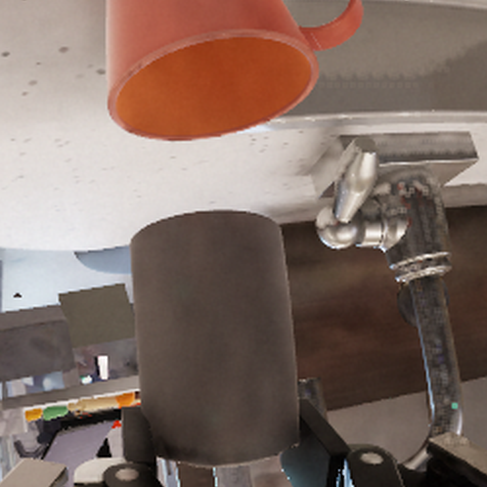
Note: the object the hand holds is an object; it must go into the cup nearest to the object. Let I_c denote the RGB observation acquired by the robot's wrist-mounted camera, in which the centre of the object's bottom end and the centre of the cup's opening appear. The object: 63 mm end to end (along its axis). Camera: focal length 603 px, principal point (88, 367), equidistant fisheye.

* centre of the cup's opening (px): (215, 94)
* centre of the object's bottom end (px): (205, 237)
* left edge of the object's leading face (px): (131, 247)
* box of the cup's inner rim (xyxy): [117, 39, 311, 138]
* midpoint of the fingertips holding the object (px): (214, 426)
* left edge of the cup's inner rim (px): (118, 117)
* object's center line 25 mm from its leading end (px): (213, 324)
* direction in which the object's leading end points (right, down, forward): [-0.05, -0.99, 0.14]
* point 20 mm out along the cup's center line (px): (233, 160)
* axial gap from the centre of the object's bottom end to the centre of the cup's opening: 34.1 mm
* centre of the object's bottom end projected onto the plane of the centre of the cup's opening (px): (180, 130)

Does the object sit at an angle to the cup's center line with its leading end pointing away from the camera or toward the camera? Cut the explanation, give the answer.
away

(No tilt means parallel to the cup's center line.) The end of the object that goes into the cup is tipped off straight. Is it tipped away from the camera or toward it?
away

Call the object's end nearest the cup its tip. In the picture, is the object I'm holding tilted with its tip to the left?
No

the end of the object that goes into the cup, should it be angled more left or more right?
left

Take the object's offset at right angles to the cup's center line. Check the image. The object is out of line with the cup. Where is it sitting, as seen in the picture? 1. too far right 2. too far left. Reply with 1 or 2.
2

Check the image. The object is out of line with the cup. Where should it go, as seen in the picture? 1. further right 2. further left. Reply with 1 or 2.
1

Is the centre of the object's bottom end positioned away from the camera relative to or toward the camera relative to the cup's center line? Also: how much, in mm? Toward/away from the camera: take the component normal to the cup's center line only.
17.9 mm away
